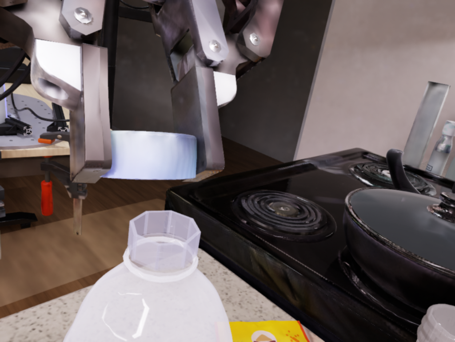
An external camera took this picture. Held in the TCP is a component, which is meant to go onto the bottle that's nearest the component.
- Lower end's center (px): [145, 176]
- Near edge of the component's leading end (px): [141, 180]
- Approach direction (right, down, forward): [-0.17, 0.92, 0.34]
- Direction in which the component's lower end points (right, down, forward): [-0.04, 1.00, 0.04]
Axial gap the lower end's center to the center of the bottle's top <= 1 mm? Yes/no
No
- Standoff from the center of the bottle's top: 24.8 mm
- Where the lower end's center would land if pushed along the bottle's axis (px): [139, 240]
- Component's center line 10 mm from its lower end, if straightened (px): [148, 148]
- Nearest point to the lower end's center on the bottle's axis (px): [172, 167]
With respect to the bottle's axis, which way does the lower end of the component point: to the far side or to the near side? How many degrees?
Near side, 18.9°
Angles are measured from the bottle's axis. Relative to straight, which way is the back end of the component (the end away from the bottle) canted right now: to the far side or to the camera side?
Far side
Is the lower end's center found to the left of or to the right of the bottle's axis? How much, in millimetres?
Left, 8.9 mm
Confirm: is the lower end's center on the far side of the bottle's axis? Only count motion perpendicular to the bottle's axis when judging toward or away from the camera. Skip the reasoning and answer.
No
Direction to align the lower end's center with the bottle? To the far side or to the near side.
Far side
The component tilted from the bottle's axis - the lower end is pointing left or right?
Right
